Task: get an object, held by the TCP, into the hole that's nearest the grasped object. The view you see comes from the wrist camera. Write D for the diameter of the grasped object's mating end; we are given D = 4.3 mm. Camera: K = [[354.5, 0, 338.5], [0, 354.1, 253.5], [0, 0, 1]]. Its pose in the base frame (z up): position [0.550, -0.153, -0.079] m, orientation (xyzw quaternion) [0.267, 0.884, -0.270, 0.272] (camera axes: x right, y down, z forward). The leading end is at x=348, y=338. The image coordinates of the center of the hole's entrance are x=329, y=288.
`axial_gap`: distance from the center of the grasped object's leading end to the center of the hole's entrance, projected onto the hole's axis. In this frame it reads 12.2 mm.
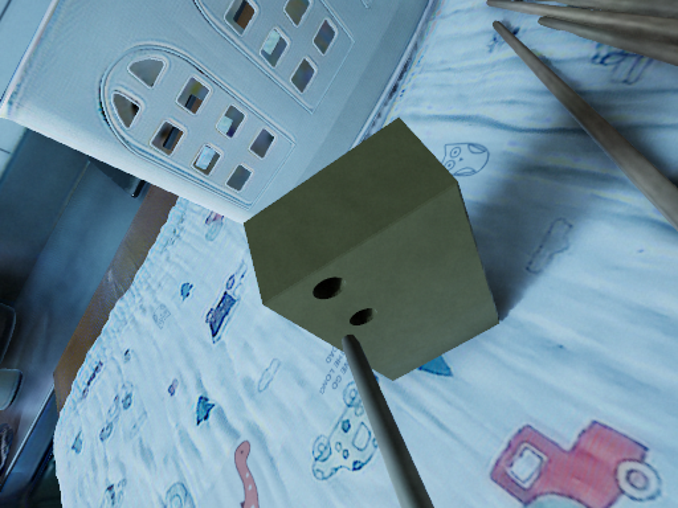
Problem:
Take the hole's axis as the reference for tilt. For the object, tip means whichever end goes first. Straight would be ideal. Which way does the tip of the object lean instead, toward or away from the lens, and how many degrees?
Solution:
Away from the lens, 3°
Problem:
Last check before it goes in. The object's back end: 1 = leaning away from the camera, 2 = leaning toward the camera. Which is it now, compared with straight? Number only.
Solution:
2
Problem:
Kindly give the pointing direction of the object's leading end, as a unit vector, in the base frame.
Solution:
[0.03, -1.00, -0.04]
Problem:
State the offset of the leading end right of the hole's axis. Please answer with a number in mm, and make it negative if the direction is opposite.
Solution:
-0.2
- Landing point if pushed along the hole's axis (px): x=329, y=290
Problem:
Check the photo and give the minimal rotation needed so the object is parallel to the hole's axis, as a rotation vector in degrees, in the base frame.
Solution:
[-2, 0, -2]
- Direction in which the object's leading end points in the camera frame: [-0.32, -0.68, 0.66]
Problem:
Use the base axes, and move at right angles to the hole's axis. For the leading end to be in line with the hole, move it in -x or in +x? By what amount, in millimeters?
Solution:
-x, 0.6 mm
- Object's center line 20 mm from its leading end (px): x=389, y=440
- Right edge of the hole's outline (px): x=345, y=282
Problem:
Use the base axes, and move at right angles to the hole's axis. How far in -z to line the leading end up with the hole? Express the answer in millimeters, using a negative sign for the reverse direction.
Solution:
-0.6
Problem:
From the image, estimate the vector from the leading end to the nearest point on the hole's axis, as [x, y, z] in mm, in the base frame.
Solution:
[-0.6, 0.0, 0.6]
